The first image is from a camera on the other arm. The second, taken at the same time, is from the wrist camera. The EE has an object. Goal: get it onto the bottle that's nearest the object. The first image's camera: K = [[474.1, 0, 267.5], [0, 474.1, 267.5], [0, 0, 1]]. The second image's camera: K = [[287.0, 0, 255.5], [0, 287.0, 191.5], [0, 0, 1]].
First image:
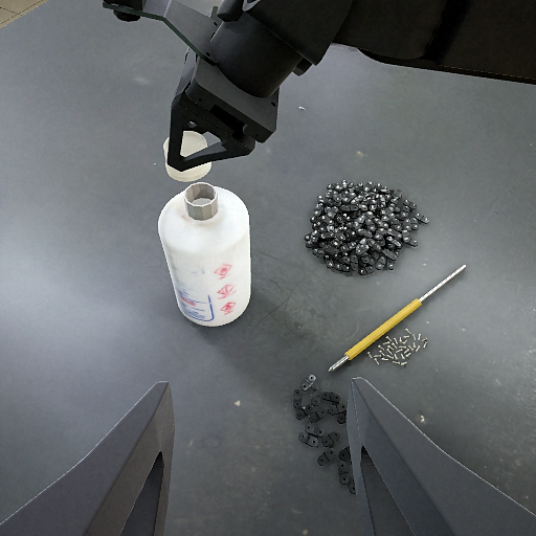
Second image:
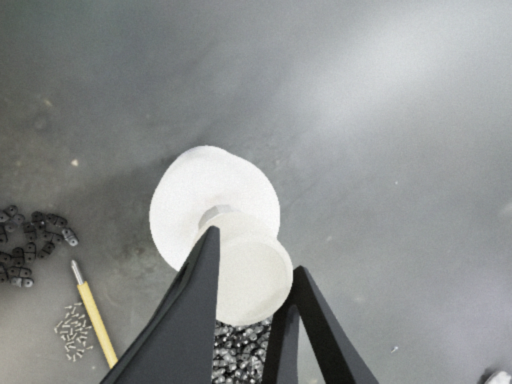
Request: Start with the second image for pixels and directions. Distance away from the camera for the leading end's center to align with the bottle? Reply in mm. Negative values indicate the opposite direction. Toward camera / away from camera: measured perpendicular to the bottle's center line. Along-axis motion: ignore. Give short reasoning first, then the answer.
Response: The second image: leading end at [234, 255], bottle at [226, 239]
The first image: leading end at [189, 166], bottle at [200, 194]
Let g be the gap along the axis, d the offset away from the second image's camera, and s the offset to the right in the second image
s ≈ 0.8 mm
In the second image it looks 7.9 mm out along the axis: 0.38 g + 0.93 d - 0.01 s = 7.9
In the first image it looks 25.2 mm out along the axis: 0.7 g + 0.41 d + 0.59 s = 25.2
Solving: g = 39.9 mm, d = -7.8 mm
So: 7.8
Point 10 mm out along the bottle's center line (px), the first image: [199, 186]
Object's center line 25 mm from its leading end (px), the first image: [185, 144]
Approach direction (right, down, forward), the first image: [-0.02, 0.58, 0.82]
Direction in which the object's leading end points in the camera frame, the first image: [-0.01, 0.59, 0.81]
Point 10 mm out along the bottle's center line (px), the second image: [229, 245]
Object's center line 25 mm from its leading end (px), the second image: [247, 281]
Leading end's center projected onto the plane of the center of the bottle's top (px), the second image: [223, 227]
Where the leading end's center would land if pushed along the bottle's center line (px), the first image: [193, 197]

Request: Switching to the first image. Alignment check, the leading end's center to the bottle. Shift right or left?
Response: Right
